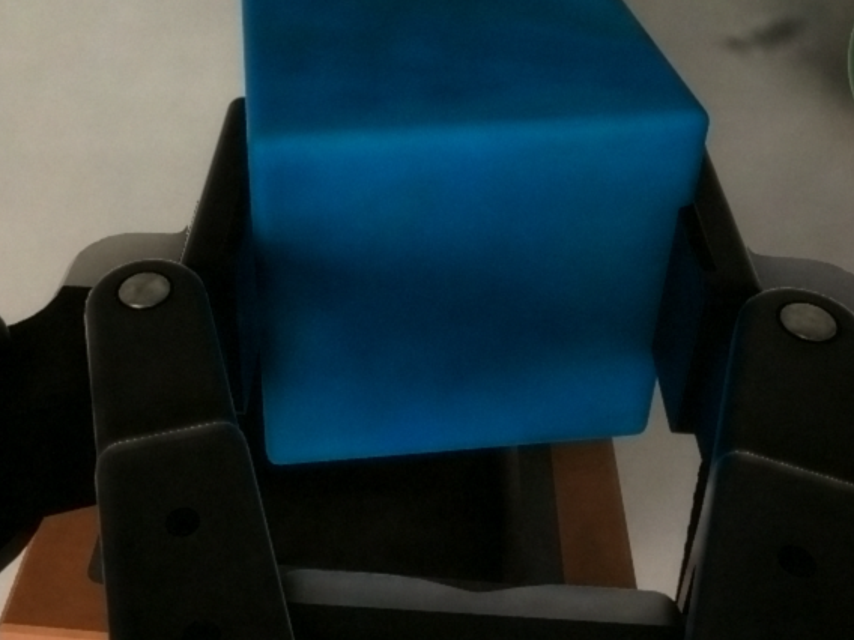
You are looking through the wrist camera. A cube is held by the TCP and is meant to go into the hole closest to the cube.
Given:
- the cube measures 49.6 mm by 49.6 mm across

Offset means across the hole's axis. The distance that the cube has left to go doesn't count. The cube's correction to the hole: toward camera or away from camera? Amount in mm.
Toward camera, 3.7 mm.
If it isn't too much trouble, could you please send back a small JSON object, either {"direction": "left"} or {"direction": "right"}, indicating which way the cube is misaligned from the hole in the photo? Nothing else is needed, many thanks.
{"direction": "right"}
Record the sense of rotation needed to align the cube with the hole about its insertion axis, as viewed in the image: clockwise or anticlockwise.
clockwise
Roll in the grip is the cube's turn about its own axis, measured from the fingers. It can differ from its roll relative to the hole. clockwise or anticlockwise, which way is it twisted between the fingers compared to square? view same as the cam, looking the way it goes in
anticlockwise
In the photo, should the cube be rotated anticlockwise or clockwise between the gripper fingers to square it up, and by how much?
It should be rotated 10° clockwise between the fingers.
